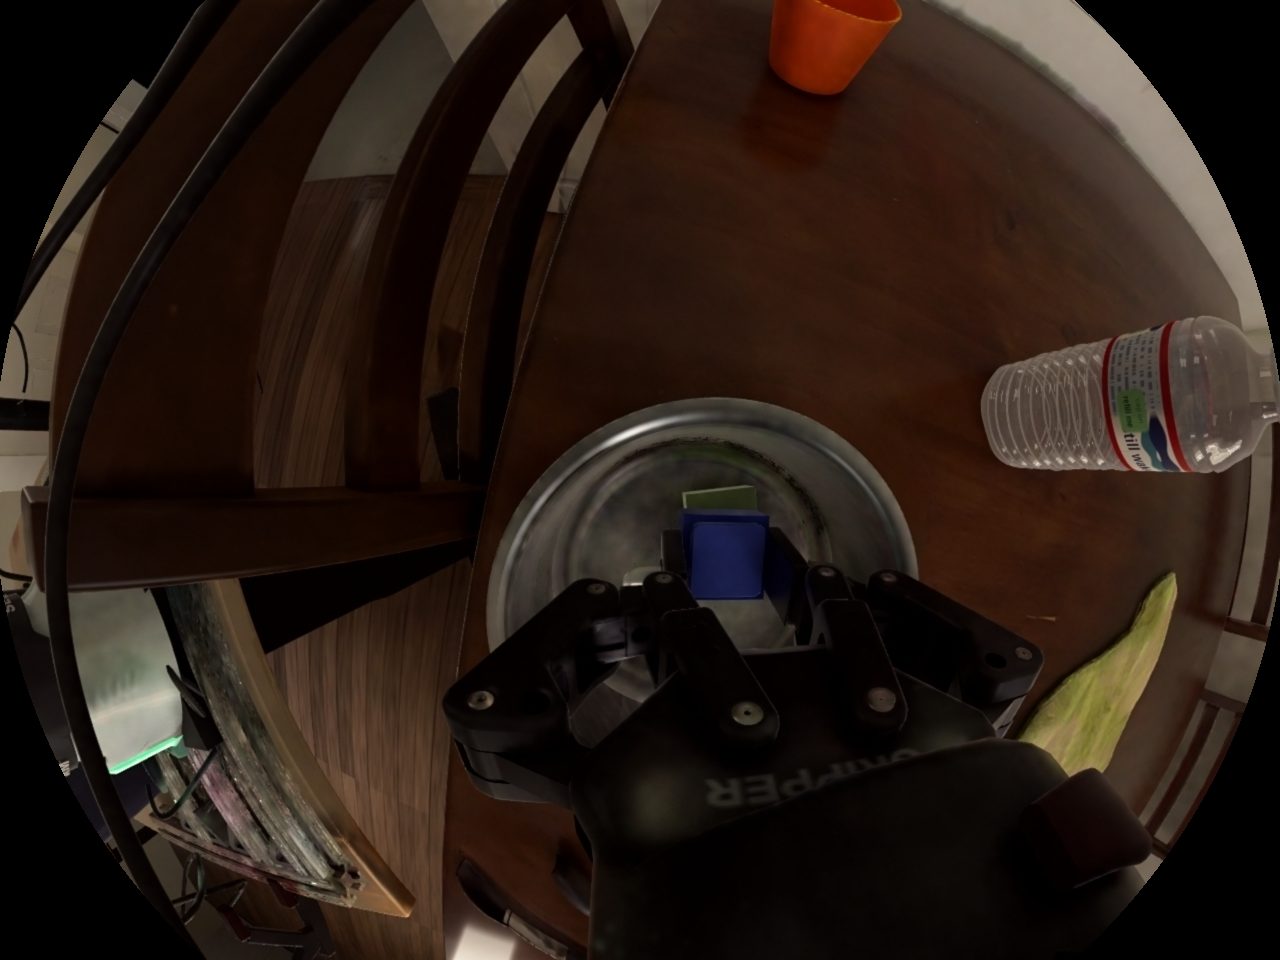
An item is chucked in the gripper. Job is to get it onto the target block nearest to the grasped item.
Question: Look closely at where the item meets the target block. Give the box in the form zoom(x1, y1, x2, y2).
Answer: zoom(640, 470, 820, 650)
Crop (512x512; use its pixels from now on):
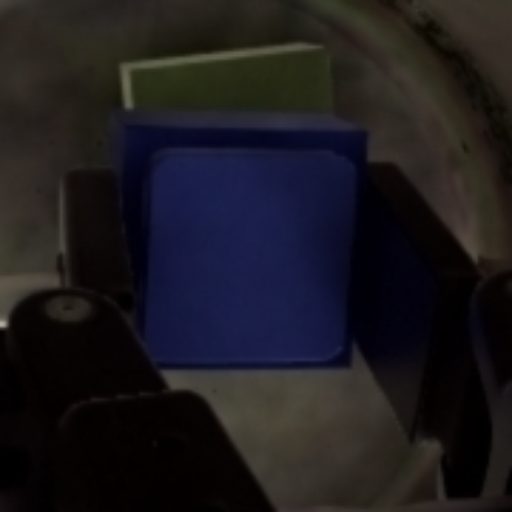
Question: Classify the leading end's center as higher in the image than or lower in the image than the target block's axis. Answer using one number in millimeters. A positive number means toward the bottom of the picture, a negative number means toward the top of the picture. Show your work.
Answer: Leading end at [215, 222], target block at [239, 160]
Gap along the axis ≈ 18.1 mm
Pushed straight on, it lands at [198, 200]
Its miss has a component of 40.0 px toward the bottom of the picture
Scale that way ≈ 6.37 px/mm
Offset = 40.0 / 6.37 = 6.3 mm
Final answer: 6.3
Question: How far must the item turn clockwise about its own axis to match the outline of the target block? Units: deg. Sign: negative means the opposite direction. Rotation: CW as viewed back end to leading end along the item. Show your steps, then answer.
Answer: Across its leading end, its midline runs from [209, 330] to [221, 110]
Matched to the target block, that would run from [224, 329] to [205, 111]
So it's rolled about 8° clockwise
Final answer: -8
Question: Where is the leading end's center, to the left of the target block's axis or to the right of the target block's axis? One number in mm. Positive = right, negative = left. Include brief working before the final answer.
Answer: Leading end at [215, 222], target block at [239, 160]
Gap along the axis ≈ 18.1 mm
Pushed straight on, it lands at [198, 200]
Its miss has a component of 40.2 px left
Scale that way ≈ 6.36 px/mm
Offset = 40.2 / 6.36 = 6.3 mm
Final answer: -6.3
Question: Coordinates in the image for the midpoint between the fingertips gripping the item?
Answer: [227, 226]
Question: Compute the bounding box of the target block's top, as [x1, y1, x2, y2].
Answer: [127, 46, 346, 272]
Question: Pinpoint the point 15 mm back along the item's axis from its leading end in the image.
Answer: [237, 244]
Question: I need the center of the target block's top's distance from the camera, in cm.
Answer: 19.8 cm
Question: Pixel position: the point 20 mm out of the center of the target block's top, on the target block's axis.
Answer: [263, 179]
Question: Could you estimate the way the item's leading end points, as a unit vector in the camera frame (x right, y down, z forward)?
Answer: [-0.02, -0.04, 1.00]
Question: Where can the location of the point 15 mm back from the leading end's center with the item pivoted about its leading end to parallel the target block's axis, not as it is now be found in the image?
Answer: [232, 243]
